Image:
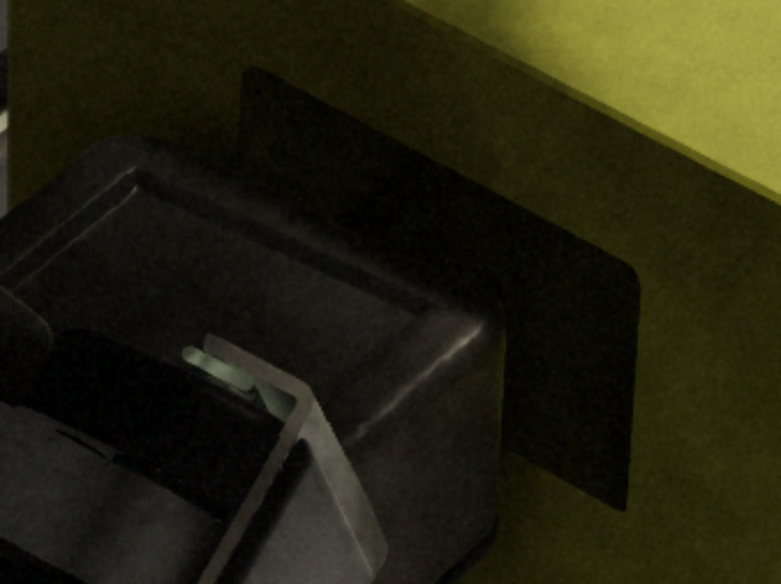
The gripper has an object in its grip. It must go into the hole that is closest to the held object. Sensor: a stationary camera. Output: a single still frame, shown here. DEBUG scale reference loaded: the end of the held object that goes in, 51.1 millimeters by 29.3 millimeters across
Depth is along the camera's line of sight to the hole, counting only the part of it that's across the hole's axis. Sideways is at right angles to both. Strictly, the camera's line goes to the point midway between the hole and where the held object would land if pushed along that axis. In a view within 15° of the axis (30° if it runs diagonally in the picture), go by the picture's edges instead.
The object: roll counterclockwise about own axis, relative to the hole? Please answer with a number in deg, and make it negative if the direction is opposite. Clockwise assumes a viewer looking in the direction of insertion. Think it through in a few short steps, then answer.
Across its leading end, its midline runs from (142, 229) to (505, 396)
Matched to the hole, that would run from (142, 228) to (505, 397)
So it's rolled about 0°
Final answer: 0
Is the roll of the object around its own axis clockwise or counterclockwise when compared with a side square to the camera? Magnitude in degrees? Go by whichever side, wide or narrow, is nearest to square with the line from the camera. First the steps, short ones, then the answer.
Across its leading end, its midline runs from (142, 229) to (505, 396)
Square to the camera, that would run from (174, 143) to (468, 479)
So it's rolled about 35° counterclockwise
Final answer: counterclockwise, 35°
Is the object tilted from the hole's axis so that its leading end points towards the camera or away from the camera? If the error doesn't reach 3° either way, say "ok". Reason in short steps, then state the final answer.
If it were straight, the object would be seen about 53° from end-on
It's seen about 51° from end-on
Its tail end leans 53 - 51 = 2° towards the camera, so its leading end points away from the camera
Final answer: ok
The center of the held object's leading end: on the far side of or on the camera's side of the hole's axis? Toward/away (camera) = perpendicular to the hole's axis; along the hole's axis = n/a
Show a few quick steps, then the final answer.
Leading end at (321, 311), hole at (428, 282)
Gap along the axis ≈ 3.8 mm
Pushed straight in, it lands at (346, 294)
Its miss has a component of 74.4 px away from the camera
Scale that way ≈ 6.18 px/mm
Offset = 74.4 / 6.18 = 12.0 mm
Final answer: far side
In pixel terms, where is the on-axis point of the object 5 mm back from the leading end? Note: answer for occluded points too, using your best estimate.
(292, 337)
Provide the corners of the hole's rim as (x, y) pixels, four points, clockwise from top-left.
(234, 54), (643, 271), (625, 515), (229, 293)
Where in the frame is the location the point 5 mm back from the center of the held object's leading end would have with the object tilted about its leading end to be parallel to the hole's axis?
(288, 334)
